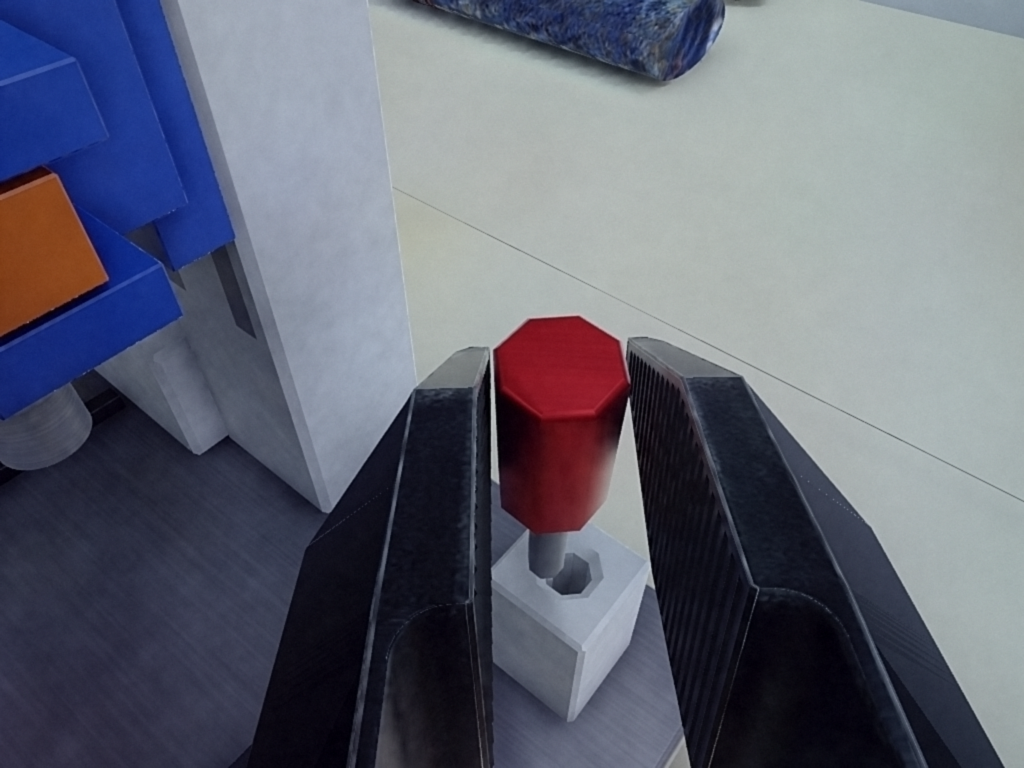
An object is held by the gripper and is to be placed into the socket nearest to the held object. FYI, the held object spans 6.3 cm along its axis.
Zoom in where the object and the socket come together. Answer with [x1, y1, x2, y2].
[400, 470, 640, 710]
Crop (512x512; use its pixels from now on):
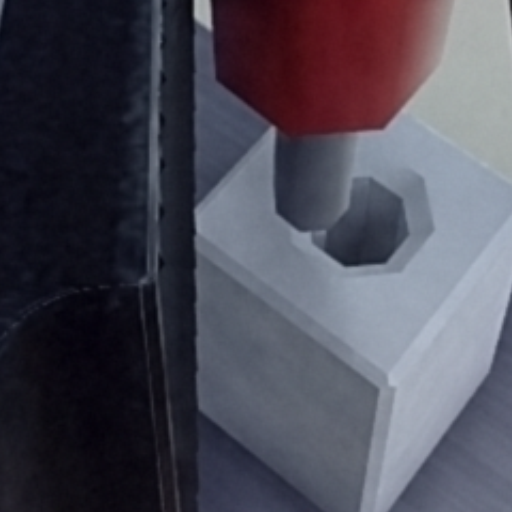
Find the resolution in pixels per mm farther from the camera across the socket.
9.8
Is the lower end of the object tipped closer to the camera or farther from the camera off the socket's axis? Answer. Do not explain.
farther
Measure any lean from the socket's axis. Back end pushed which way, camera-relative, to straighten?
Away from the camera.
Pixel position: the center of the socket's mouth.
(358, 209)
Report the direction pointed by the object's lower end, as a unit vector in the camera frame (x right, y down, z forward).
[0.01, 0.58, 0.81]
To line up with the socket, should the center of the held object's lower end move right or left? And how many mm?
4.3 mm right
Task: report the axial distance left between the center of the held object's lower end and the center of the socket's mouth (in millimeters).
7.8
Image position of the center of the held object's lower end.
(308, 218)
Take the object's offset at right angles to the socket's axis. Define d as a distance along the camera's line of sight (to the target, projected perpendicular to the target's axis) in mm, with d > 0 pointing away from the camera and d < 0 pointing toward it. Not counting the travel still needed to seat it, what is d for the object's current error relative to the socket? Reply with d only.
-5.9
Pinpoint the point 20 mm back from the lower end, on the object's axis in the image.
(316, 118)
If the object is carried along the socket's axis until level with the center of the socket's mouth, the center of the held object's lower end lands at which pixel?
(305, 263)
